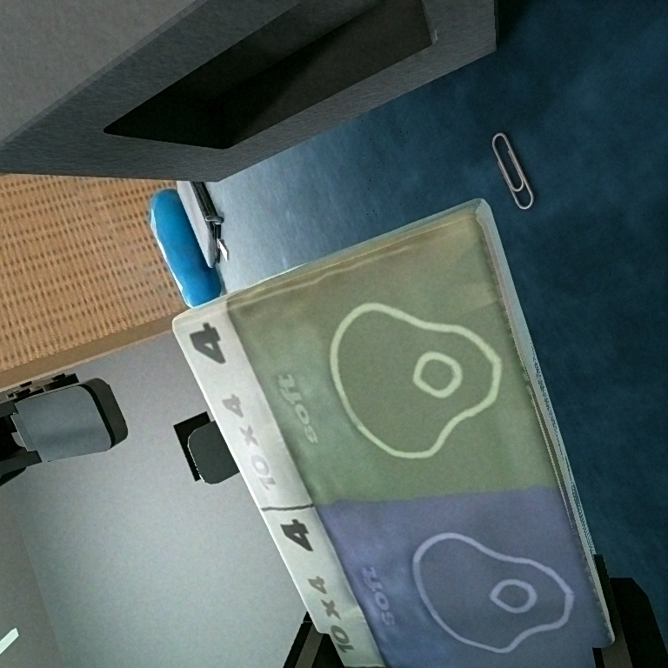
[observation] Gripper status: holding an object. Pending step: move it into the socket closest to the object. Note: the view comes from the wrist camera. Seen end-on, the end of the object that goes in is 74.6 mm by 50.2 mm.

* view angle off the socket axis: 70°
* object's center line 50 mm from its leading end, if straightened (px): (390, 430)
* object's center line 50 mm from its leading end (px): (398, 424)
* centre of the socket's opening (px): (279, 83)

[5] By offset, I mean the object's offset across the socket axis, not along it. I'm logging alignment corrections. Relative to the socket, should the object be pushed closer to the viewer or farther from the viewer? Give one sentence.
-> It should be pushed farther from the viewer.

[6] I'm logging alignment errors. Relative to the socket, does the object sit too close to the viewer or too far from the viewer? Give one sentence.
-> It sits too close to the viewer.
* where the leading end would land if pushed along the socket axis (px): (271, 64)

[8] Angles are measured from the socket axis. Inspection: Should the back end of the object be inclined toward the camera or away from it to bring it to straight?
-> The back end should be inclined 2° toward the camera.

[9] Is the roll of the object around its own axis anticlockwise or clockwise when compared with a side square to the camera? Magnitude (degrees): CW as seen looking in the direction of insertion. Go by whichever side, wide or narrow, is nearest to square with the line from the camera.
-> anticlockwise, 22°
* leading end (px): (332, 252)

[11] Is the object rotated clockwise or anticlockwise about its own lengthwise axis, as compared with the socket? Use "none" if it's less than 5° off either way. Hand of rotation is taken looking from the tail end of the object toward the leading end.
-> none
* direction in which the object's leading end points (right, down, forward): [-0.36, -0.91, -0.21]

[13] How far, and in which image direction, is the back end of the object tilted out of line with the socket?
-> 3° to the right

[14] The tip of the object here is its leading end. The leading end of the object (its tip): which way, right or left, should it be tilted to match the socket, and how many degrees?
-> Right, 3°
